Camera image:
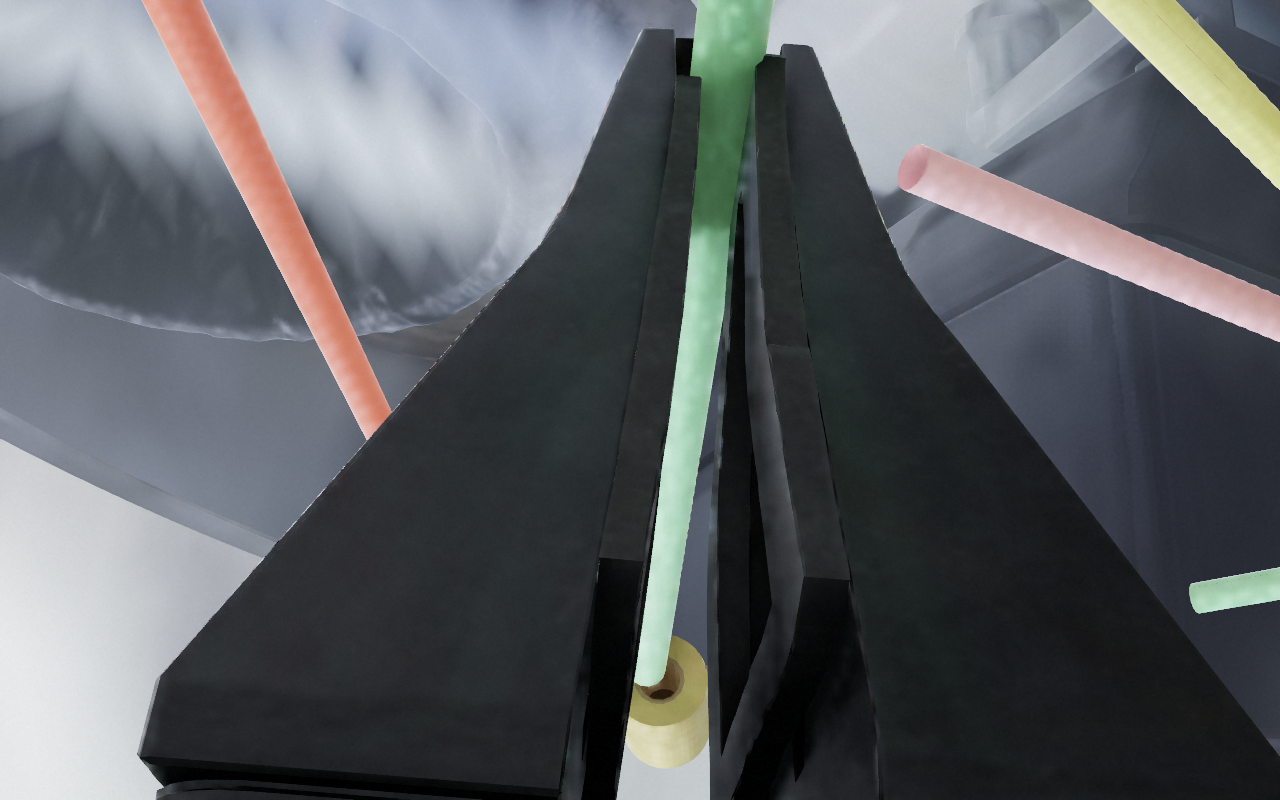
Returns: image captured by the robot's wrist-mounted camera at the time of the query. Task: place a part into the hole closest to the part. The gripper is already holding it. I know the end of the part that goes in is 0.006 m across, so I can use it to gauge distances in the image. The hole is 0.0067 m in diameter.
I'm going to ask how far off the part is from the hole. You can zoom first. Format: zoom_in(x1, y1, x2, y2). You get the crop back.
zoom_in(580, 570, 750, 740)
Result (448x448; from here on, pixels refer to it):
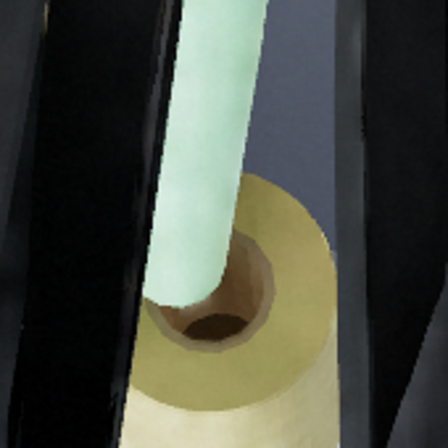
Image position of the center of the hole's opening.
(209, 288)
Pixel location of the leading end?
(175, 259)
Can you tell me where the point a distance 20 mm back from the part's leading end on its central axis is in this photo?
(193, 122)
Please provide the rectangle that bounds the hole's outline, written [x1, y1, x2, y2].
[155, 235, 263, 341]
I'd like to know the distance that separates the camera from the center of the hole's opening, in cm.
24.8 cm
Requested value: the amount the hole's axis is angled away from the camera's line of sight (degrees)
17°
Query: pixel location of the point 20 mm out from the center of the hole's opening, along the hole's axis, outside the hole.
(193, 185)
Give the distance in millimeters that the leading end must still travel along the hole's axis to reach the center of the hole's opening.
5 mm
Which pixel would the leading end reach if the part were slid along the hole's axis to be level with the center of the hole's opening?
(179, 282)
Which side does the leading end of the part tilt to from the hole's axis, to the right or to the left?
left
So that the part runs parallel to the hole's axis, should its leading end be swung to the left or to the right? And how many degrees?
right, 7°
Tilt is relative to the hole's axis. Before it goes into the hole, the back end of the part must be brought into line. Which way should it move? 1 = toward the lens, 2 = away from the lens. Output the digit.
1
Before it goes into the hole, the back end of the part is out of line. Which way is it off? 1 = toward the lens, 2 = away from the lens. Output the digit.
2
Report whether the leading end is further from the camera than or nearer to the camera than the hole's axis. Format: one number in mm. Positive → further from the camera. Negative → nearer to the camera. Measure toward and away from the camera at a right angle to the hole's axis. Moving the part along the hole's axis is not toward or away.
1
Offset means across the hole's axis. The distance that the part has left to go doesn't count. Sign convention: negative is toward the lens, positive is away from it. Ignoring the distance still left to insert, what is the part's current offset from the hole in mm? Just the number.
1
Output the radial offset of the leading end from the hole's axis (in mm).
2 mm
